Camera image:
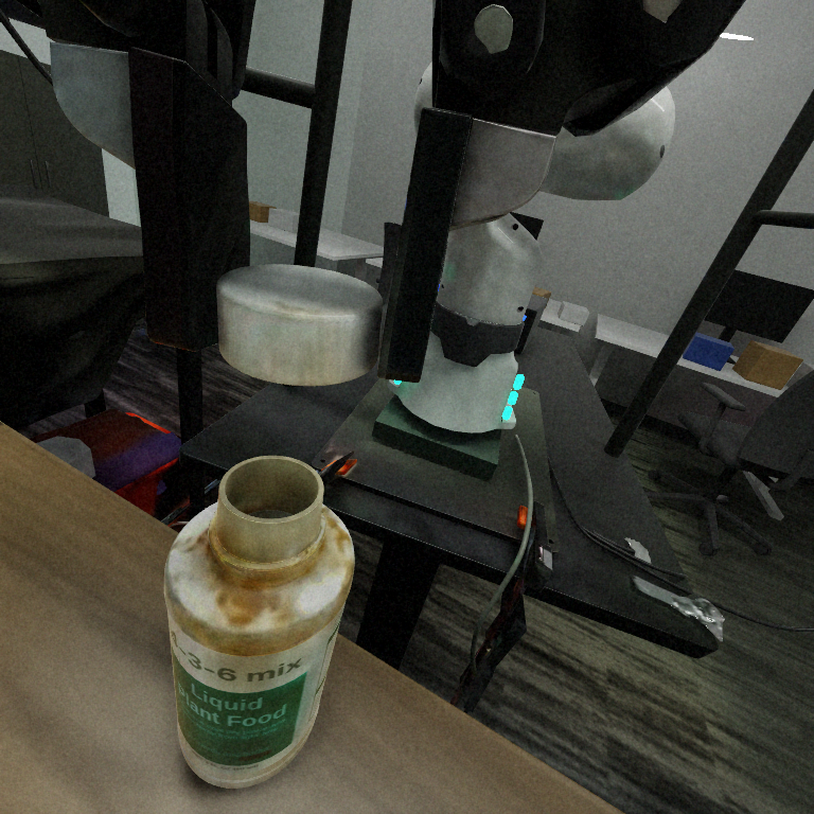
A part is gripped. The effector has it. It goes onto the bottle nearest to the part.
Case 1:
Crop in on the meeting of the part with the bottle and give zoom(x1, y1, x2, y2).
zoom(40, 190, 460, 610)
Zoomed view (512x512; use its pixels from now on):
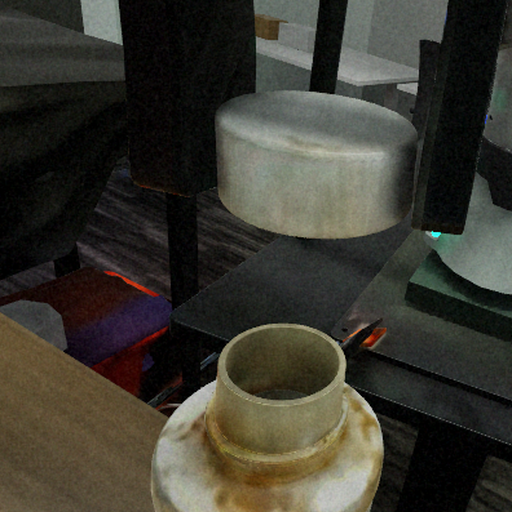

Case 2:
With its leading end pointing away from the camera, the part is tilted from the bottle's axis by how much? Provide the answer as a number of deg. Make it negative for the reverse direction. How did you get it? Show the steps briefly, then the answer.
If it were straight, the part would be seen about 67° from end-on
It's seen about 65° from end-on
Its upper end leans 67 - 65 = 2° towards the camera, so its leading end points away from the camera
So: 2

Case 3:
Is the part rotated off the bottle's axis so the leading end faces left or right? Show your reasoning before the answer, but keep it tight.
Leading end at (319, 193)
10 mm back along its center line: (321, 127)
If it were straight, that would be at (327, 126)
The difference has a component of 5.1 px left
At about 7.62 px/mm, that's 5.1 / 7.62 = 0.7 mm
Its upper end leans asin(0.7 / 10) = 4° that way, so its leading end points right
So: right
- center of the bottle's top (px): (284, 359)
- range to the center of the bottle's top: 9.2 cm
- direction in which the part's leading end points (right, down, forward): [-0.17, 0.83, 0.53]

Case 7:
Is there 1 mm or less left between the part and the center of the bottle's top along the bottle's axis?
no
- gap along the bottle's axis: 32.0 mm
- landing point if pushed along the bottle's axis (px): (301, 360)
